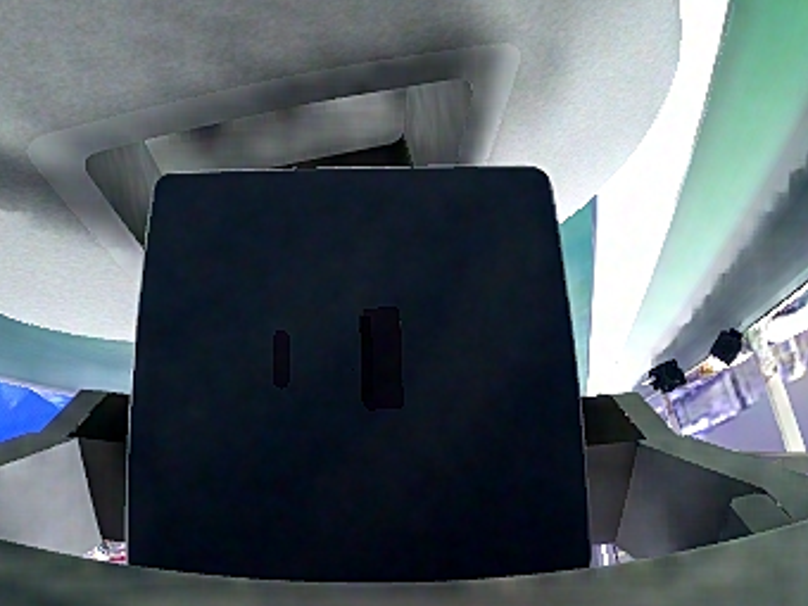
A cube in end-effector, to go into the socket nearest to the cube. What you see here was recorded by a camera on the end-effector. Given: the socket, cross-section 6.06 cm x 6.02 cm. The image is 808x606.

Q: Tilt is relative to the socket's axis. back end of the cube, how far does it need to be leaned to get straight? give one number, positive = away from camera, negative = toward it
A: -2.1°

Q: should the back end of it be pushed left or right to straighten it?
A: right

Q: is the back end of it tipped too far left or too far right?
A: left

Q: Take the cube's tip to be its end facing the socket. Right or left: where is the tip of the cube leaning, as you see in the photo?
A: right

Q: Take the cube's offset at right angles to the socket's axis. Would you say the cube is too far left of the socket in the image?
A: No
